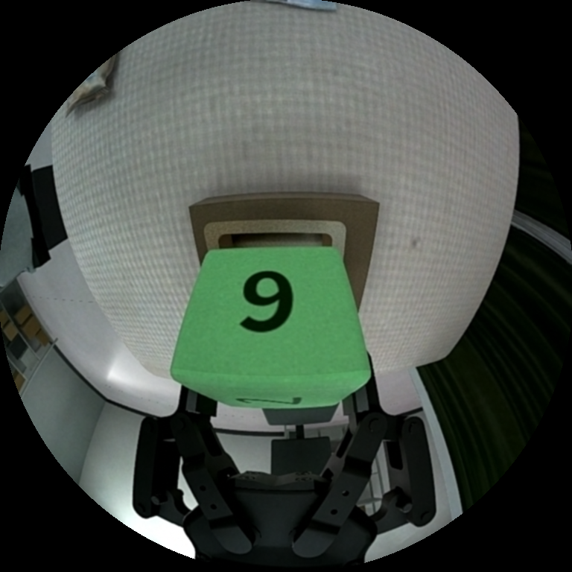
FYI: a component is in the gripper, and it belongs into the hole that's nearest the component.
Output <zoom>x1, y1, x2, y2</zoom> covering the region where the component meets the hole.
<zoom>90, 120, 420, 450</zoom>
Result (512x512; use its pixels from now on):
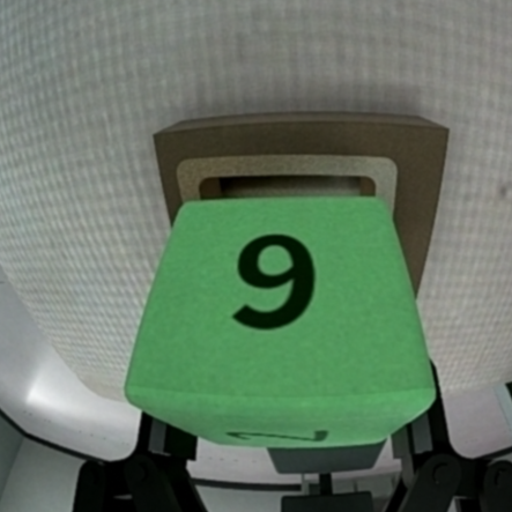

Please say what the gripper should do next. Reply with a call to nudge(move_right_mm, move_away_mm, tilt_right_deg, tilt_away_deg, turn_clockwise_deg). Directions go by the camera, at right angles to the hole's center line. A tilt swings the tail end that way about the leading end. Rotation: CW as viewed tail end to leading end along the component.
nudge(0.3, 5.5, -1, -16, 1)

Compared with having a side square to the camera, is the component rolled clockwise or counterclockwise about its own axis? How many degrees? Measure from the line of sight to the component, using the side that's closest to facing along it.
Counterclockwise, 5°
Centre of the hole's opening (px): (290, 250)
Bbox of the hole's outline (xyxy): [197, 173, 379, 309]
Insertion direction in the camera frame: [-0.02, -0.55, 0.83]
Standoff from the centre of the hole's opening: 16.5 mm
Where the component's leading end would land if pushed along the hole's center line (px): (290, 240)
